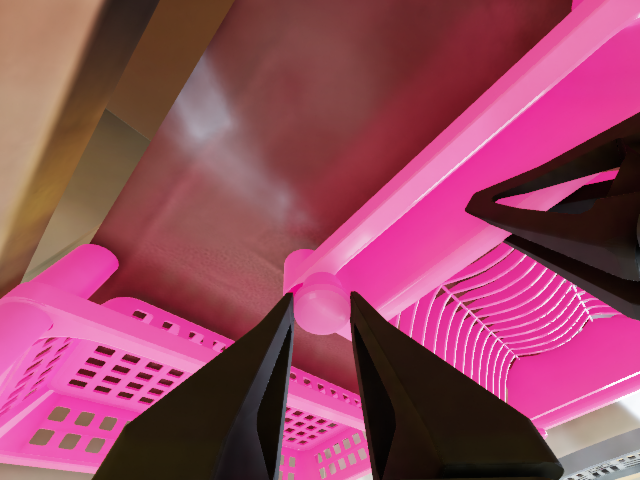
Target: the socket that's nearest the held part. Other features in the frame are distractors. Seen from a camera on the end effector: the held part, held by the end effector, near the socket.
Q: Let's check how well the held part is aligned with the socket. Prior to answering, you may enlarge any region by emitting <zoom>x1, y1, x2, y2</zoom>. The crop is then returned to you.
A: <zoom>260, 230, 380, 350</zoom>
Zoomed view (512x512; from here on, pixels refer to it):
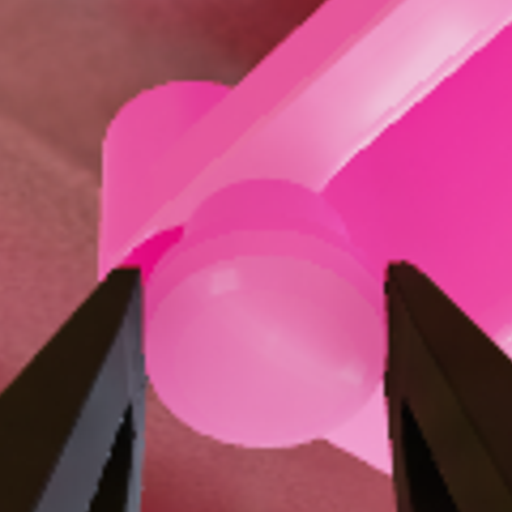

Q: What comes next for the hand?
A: Tilt the held part's tail end 6 degrees to the right and 9 degrees further from the camera, pivoting on its leading end. Shift the held part 9.3 mm to the left and 10.3 mm further from the camera. Then slide it straight in.
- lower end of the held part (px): (265, 251)
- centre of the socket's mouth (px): (200, 287)
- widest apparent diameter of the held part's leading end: 170 px
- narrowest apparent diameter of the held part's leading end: 141 px
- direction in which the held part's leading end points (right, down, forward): [0.01, -0.39, 0.92]
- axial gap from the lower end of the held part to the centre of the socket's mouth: 5.6 mm
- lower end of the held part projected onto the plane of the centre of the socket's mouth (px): (260, 222)
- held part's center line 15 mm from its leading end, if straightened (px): (280, 340)
